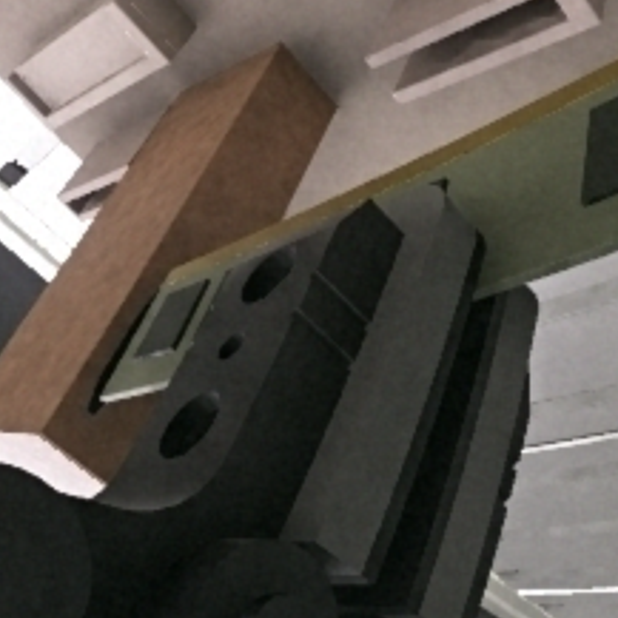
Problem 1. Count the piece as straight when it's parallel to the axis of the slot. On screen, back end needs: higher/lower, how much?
Lower, 6°
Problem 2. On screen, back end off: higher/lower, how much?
Higher, 6°
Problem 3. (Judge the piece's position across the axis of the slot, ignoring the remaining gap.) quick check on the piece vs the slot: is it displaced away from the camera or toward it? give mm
toward the camera, 3.4 mm
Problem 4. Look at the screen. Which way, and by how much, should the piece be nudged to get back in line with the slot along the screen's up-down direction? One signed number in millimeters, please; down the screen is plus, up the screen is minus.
+2.1 mm
